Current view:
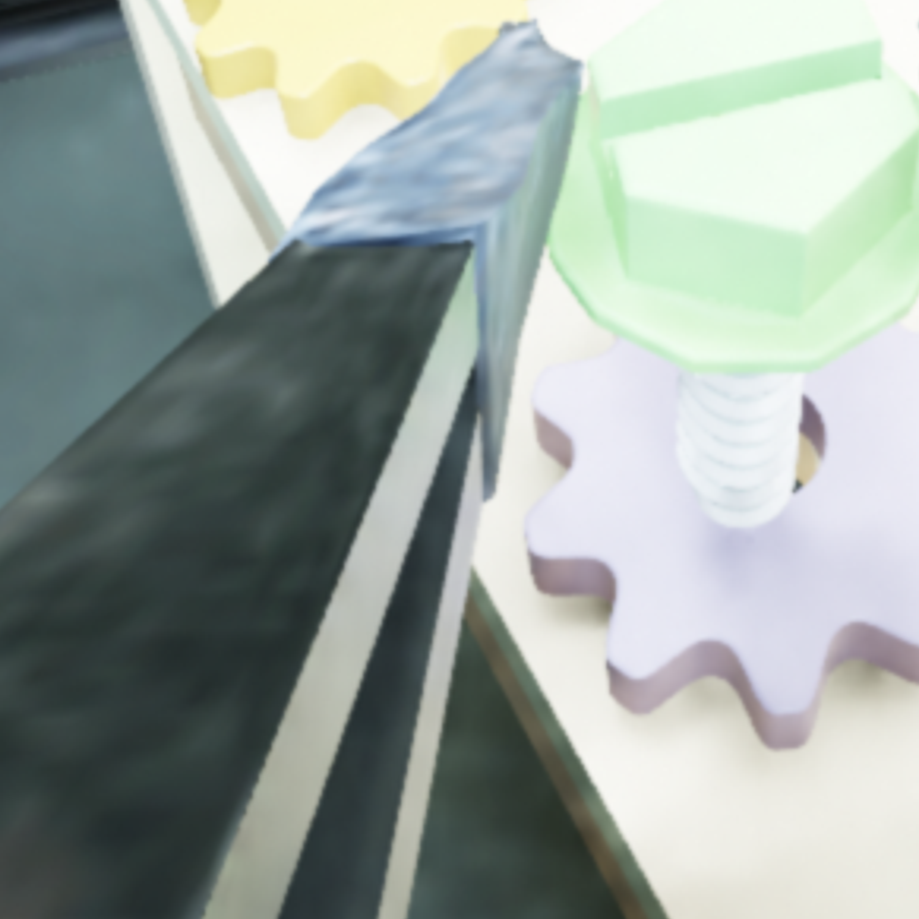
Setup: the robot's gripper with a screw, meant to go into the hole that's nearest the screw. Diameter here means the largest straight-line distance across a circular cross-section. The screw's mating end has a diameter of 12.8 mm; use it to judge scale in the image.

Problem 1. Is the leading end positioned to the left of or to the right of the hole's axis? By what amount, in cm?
0.2 cm left

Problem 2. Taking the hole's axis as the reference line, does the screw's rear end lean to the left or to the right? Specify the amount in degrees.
1 degree right

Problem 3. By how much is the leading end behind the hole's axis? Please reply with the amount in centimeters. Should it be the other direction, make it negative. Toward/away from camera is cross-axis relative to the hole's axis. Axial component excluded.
-0.9

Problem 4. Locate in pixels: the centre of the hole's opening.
[765, 437]

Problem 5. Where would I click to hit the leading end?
[741, 474]

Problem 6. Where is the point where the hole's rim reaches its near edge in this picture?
[764, 499]

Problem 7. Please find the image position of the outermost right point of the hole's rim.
[826, 437]

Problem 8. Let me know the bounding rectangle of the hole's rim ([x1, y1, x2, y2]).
[704, 380, 825, 499]

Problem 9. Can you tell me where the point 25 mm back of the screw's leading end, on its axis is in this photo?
[748, 335]

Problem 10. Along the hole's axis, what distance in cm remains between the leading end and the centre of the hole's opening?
0.9 cm

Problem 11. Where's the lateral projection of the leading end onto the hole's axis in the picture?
[766, 391]

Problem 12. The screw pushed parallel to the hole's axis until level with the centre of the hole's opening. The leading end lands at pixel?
[741, 520]
